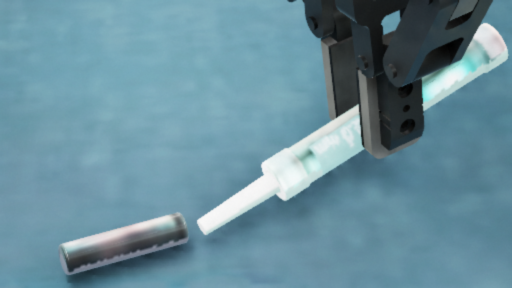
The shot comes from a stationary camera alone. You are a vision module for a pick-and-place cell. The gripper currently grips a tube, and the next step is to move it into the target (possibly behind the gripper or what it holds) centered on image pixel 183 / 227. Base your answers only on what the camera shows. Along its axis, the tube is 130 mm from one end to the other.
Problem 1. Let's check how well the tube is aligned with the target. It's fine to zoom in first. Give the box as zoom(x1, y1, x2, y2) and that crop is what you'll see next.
zoom(140, 138, 290, 288)
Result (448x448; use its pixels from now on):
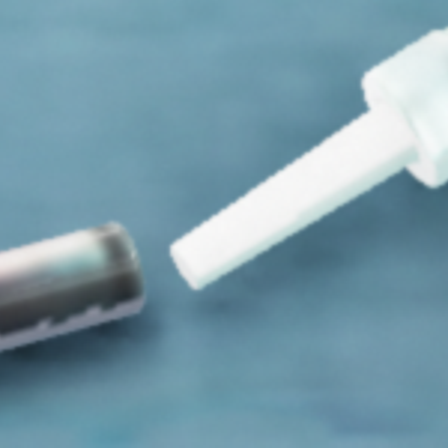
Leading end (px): (183, 268)
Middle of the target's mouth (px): (129, 266)
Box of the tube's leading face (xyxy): [169, 246, 198, 290]
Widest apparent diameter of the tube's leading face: 52 px
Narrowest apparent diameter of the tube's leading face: 10 px
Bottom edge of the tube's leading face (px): (197, 290)
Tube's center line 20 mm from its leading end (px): (324, 179)
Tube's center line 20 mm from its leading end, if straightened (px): (340, 225)
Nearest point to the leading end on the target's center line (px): (172, 254)
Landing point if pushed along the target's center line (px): (140, 280)
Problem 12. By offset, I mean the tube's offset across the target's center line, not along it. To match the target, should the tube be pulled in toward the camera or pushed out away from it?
Pushed out
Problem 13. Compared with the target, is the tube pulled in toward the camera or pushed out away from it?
Pulled in
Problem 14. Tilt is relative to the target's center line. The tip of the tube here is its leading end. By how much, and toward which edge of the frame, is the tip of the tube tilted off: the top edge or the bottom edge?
17° toward the bottom edge
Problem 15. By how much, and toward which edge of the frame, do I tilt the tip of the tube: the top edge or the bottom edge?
17° toward the top edge
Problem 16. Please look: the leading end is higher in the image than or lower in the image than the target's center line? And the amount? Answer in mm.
1.9 mm lower
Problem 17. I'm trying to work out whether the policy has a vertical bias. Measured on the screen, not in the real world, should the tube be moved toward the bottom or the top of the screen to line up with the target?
Top
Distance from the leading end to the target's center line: 3.4 mm
